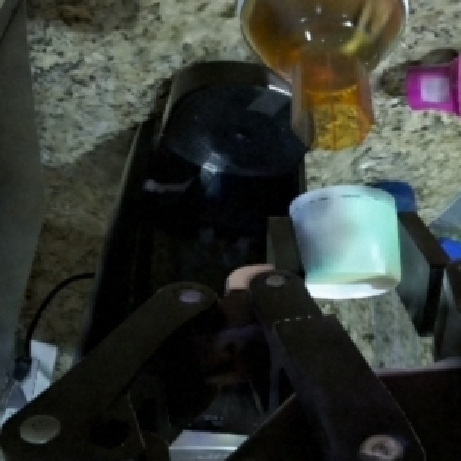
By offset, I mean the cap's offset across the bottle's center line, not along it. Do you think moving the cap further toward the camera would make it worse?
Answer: No
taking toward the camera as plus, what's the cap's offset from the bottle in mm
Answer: -4 mm
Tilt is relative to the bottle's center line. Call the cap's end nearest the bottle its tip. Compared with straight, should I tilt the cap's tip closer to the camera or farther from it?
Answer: Farther from the camera.
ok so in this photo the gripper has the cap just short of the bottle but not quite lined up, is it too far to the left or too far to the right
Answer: too far to the right
